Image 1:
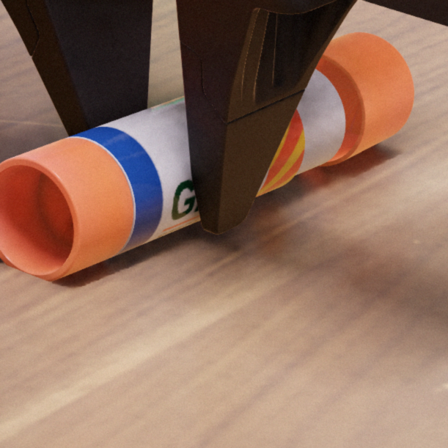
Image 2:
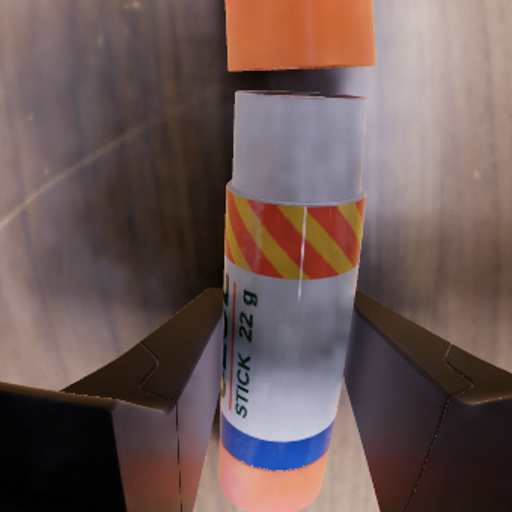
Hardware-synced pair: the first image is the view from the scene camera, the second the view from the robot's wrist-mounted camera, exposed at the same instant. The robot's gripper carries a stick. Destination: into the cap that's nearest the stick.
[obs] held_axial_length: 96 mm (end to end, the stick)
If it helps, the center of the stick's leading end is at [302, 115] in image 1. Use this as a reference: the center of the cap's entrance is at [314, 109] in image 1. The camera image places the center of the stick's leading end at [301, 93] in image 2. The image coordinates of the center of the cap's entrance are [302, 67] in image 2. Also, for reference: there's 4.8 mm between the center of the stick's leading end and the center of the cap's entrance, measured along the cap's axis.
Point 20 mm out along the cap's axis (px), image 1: [269, 130]
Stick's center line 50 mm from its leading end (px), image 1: [169, 166]
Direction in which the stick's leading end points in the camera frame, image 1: [0.56, -0.27, 0.78]
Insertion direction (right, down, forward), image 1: [0.49, -0.28, 0.82]
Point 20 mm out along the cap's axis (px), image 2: [305, 174]
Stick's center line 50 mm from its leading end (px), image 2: [285, 334]
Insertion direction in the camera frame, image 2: [-0.05, -0.98, -0.18]
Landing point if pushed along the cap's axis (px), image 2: [300, 68]
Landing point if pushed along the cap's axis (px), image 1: [313, 110]
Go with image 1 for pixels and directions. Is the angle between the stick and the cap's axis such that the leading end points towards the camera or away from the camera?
Towards
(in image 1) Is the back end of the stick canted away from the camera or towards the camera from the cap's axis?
Away
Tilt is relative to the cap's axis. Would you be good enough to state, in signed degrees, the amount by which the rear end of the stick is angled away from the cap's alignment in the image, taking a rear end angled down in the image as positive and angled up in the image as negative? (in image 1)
-2°
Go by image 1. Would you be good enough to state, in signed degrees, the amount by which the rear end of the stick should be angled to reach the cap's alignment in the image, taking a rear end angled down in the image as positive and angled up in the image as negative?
+2°
